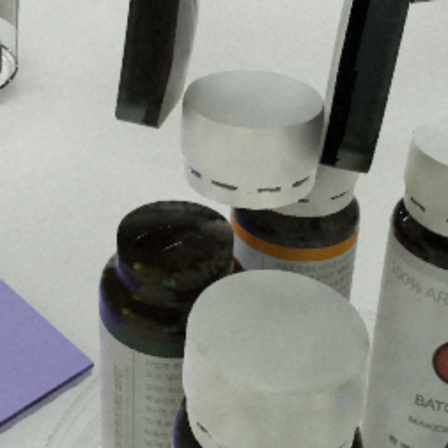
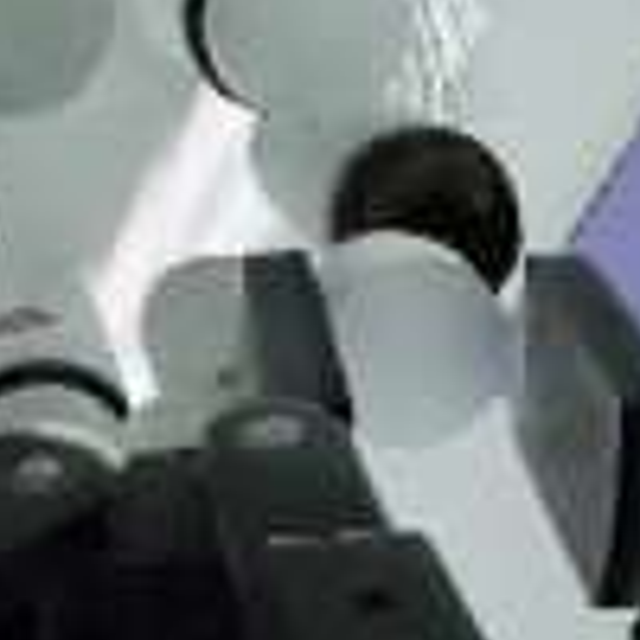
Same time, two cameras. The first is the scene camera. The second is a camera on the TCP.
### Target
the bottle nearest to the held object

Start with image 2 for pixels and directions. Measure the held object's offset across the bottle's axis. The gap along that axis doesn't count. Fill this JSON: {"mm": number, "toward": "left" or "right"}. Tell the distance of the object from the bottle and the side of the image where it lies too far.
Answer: {"mm": 10, "toward": "left"}
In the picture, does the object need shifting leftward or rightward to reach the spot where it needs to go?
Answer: It needs shifting rightward.
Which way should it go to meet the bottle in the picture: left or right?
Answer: Right
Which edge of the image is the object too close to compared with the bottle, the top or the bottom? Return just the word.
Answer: bottom
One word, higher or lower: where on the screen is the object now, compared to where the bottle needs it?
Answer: lower
